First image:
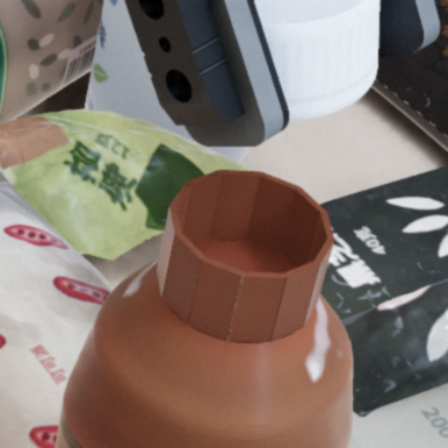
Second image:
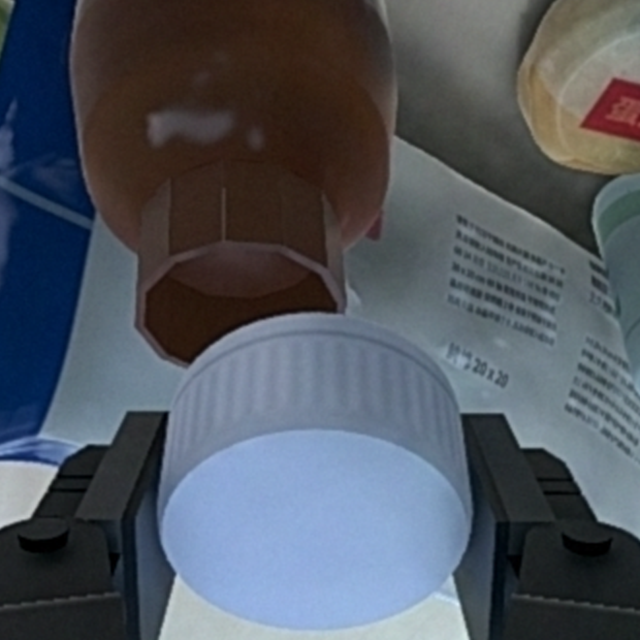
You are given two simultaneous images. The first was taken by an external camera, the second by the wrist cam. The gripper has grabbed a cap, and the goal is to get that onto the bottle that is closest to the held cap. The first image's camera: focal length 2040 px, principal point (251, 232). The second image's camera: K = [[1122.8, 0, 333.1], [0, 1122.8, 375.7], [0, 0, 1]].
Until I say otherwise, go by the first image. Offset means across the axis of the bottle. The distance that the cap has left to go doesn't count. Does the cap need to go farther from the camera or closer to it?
Closer to the camera, by 13.5 mm.

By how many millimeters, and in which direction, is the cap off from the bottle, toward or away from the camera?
13.5 mm away from the camera

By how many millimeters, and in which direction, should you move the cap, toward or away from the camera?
13.5 mm toward the camera

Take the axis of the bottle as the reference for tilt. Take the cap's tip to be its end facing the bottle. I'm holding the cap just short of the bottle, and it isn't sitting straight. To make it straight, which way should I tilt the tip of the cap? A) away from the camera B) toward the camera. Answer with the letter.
A

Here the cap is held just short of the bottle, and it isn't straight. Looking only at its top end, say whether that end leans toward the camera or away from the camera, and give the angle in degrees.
Away from the camera, 3.9°

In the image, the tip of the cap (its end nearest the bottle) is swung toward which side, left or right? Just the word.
right

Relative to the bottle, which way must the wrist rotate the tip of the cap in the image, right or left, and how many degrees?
Left, 11.1 degrees
